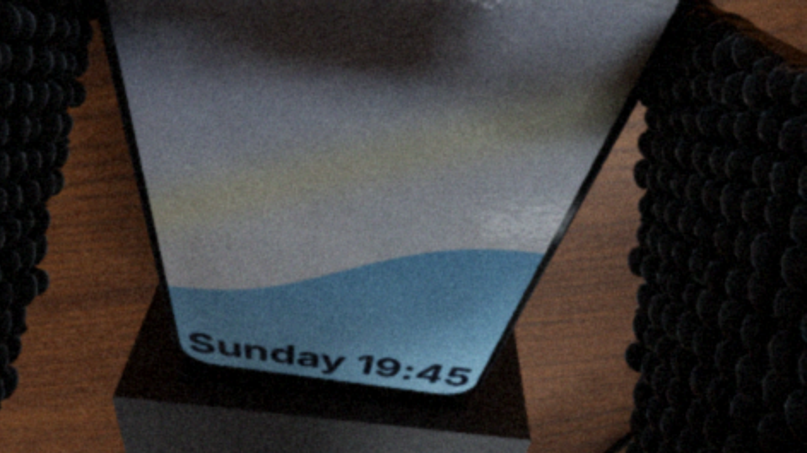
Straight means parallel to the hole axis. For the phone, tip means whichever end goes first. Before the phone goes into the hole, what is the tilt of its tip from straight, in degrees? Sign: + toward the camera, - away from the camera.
-10°
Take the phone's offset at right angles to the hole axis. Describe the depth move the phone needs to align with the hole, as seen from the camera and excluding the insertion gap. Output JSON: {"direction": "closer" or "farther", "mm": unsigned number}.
{"direction": "farther", "mm": 2}
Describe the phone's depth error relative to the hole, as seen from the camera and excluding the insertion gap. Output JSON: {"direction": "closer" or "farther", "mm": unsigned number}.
{"direction": "closer", "mm": 2}
